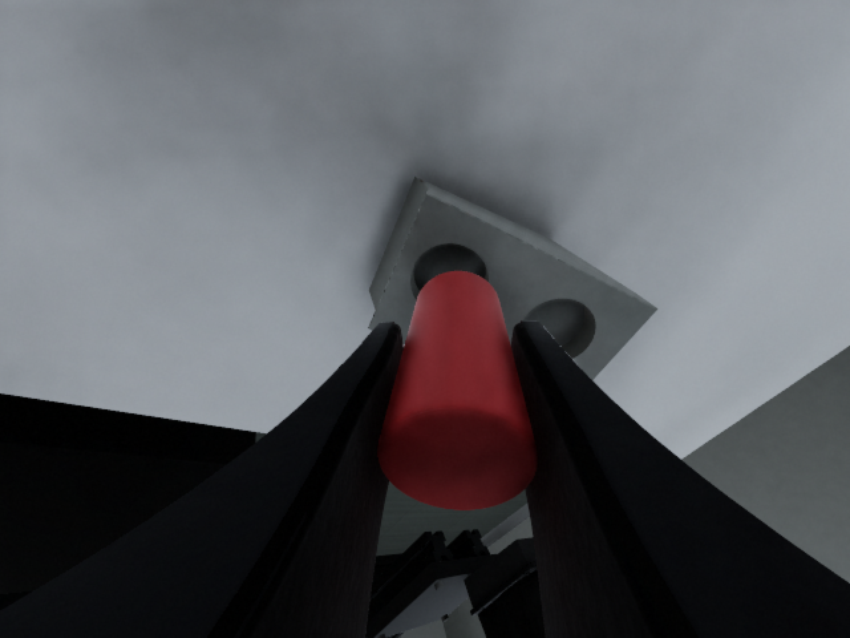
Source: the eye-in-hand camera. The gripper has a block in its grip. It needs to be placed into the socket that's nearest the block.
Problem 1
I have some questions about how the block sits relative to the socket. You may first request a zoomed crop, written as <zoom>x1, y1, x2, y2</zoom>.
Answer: <zoom>320, 180, 630, 490</zoom>
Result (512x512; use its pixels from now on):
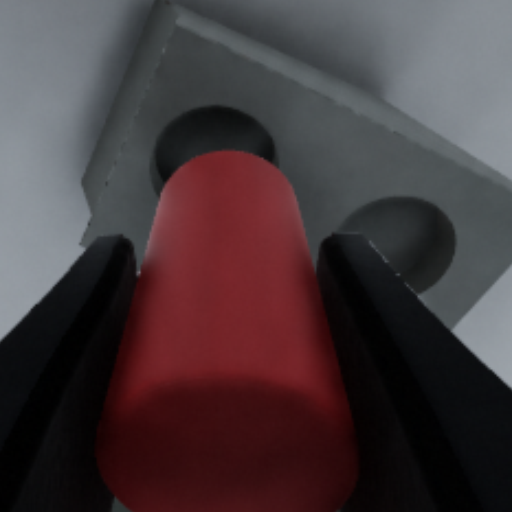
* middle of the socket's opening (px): [213, 170]
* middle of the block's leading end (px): [227, 214]
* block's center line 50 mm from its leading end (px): [224, 407]
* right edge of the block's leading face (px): [297, 213]
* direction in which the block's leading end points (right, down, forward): [0.10, -0.48, 0.87]
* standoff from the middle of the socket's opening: 15 mm
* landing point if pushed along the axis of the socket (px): [225, 187]
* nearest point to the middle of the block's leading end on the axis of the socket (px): [213, 195]
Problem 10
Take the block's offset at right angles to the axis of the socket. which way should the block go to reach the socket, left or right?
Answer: left
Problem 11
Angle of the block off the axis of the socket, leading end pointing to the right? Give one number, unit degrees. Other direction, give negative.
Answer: +1
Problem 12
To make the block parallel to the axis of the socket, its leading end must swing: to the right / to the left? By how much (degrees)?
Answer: left, 1°
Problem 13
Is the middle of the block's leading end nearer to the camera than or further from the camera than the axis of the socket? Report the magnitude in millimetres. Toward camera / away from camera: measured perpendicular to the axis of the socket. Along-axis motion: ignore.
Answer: further, 4 mm
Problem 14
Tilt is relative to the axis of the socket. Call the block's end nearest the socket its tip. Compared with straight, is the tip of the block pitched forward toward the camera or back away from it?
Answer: The tip is pitched forward toward the camera.
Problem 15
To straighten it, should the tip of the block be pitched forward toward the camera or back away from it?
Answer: The tip should be pitched back away from the camera.
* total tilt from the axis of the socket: 3°
